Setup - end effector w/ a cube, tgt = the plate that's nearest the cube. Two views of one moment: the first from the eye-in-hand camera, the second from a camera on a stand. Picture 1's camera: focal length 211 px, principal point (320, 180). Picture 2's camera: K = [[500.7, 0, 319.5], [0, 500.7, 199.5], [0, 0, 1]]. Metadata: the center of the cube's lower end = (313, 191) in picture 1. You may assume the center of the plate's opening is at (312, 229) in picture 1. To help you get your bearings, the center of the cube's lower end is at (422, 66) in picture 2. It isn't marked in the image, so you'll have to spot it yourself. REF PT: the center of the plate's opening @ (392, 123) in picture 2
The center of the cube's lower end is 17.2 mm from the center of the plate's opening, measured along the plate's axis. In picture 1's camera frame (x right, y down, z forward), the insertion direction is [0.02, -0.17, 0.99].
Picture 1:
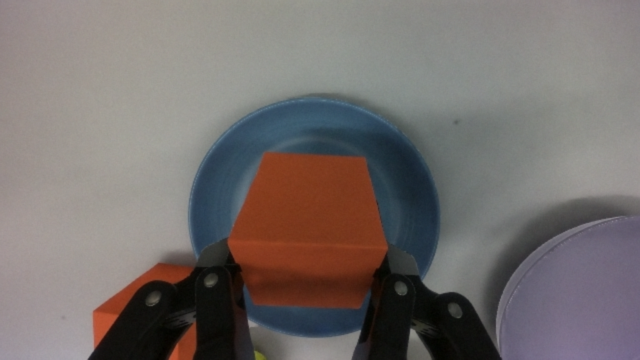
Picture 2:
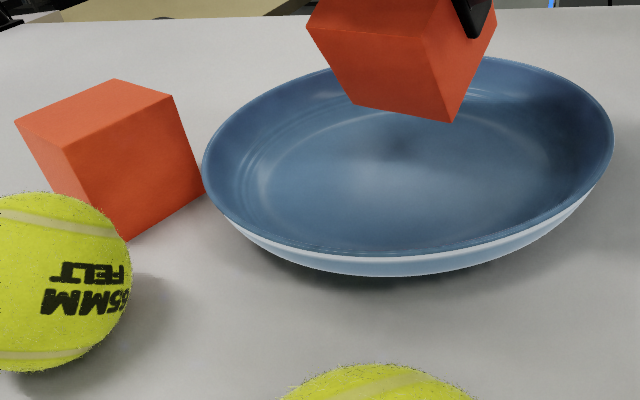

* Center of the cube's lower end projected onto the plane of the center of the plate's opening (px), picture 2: (423, 96)
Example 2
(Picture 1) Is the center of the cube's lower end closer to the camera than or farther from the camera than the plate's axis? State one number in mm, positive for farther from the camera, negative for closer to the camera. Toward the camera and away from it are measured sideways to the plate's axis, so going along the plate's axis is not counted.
-34.8
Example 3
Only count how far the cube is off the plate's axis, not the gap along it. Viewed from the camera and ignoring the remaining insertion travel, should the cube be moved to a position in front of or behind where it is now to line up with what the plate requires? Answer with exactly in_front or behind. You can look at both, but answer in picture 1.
behind
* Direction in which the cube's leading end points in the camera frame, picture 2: [0.42, 0.41, 0.81]
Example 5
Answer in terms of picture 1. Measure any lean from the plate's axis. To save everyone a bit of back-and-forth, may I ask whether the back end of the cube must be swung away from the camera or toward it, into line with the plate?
Toward
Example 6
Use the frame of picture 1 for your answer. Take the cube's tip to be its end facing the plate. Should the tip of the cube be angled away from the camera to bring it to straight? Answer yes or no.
yes
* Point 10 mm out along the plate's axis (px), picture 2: (390, 106)
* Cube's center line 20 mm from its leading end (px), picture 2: (412, 41)
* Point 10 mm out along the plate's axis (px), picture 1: (312, 235)
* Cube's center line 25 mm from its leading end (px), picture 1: (311, 221)
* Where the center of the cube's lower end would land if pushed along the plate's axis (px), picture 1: (314, 186)
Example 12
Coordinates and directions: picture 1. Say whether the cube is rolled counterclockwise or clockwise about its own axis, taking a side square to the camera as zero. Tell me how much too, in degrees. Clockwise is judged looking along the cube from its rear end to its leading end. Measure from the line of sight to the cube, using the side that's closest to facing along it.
1° counterclockwise
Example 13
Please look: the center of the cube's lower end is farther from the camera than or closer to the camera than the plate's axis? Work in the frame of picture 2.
Farther
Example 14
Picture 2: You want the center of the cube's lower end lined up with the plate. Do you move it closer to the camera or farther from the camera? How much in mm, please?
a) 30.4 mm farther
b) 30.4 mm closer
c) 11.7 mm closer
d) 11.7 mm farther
b
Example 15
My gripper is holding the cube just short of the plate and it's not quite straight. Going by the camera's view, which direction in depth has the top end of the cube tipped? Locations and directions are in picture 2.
Toward the camera
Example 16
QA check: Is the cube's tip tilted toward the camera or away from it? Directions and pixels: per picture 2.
The tip is tilted 28° away from the camera.
